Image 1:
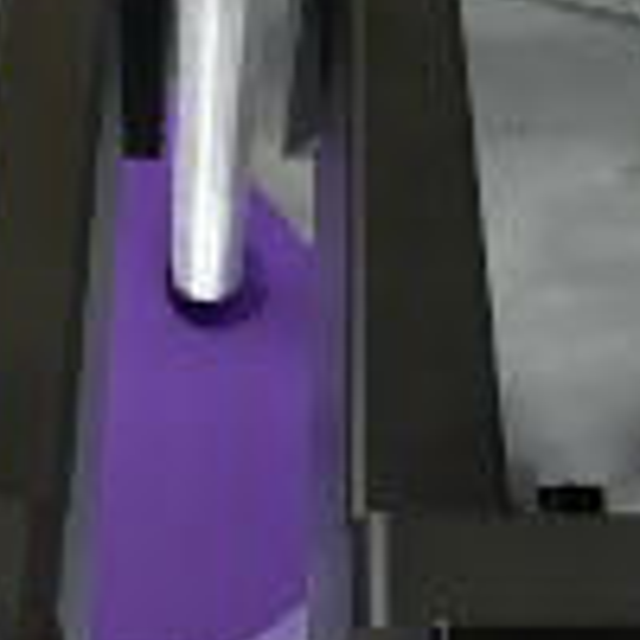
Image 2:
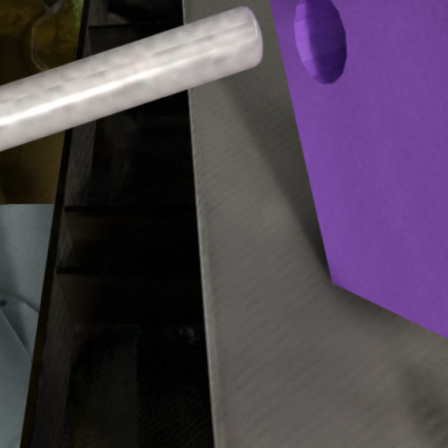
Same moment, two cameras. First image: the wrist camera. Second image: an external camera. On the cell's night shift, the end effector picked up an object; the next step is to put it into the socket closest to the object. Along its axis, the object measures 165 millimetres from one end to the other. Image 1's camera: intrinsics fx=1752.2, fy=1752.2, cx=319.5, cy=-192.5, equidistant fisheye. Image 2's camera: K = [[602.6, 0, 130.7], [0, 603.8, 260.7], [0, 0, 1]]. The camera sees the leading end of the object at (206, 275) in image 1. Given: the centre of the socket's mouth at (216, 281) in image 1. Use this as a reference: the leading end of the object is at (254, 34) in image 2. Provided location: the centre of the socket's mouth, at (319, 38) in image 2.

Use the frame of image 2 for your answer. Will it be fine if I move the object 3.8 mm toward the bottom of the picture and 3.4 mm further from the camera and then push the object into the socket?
No. Swing the object's rear end 9 degrees nearer to the camera, pivoting on its leading end. Then make that move, and slide it straight in.

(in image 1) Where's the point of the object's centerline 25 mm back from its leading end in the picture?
(214, 171)

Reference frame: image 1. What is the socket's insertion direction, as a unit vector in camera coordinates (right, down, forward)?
[0.04, 0.66, 0.75]

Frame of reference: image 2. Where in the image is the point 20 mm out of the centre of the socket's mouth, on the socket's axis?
(209, 77)

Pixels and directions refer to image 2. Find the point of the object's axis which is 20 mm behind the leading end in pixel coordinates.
(130, 74)

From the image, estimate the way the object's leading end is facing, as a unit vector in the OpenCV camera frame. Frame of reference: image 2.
[0.95, -0.31, 0.02]

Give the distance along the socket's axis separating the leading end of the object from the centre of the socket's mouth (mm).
12.3

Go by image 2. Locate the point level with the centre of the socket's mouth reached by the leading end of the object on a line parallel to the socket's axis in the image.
(324, 10)

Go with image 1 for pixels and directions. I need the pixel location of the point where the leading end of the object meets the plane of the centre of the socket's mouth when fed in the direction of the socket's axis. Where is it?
(215, 314)
